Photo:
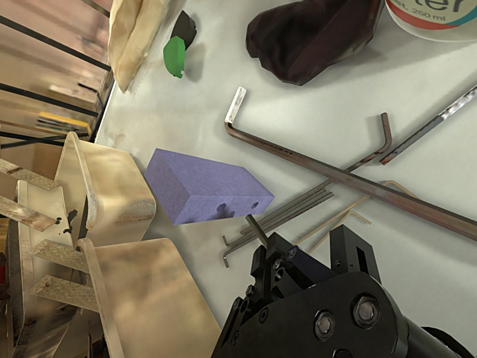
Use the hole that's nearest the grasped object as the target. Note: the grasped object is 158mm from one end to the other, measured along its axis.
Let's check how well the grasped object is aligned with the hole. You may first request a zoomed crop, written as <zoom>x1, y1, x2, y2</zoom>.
<zoom>190, 170, 290, 270</zoom>
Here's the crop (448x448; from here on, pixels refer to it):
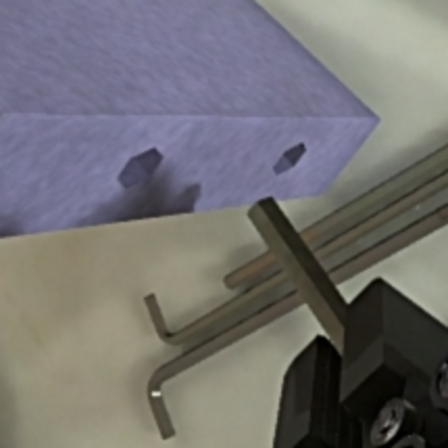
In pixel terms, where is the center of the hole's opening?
(140, 168)
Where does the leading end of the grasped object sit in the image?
(260, 206)
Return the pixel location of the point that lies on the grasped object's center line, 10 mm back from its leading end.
(298, 261)
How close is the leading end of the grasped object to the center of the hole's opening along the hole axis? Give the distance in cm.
1.35 cm
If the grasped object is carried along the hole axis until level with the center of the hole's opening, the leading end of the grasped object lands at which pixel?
(204, 143)
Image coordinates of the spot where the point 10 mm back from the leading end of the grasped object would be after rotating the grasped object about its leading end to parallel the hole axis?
(305, 257)
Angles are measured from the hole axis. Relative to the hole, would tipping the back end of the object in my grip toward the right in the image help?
Yes
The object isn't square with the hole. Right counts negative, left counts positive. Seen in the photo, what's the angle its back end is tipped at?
6°
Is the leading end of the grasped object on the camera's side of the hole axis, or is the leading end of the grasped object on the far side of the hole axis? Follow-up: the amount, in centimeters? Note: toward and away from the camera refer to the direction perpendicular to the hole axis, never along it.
0.75 cm to the far side
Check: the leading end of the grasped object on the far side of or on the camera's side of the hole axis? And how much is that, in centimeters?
0.75 cm to the far side
